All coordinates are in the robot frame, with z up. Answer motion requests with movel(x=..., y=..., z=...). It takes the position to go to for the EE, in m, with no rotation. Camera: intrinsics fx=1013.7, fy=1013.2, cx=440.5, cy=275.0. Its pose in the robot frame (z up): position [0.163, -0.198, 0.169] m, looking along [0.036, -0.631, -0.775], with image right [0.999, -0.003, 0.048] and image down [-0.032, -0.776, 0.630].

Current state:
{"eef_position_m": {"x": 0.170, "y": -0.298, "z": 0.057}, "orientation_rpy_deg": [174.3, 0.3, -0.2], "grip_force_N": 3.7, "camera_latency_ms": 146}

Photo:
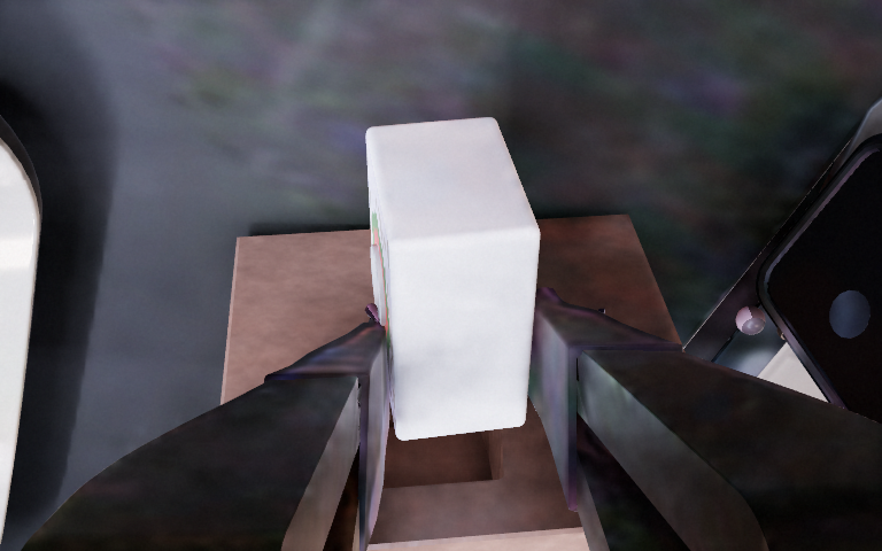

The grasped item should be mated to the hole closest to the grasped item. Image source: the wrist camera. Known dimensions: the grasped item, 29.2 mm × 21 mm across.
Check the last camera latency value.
146 ms
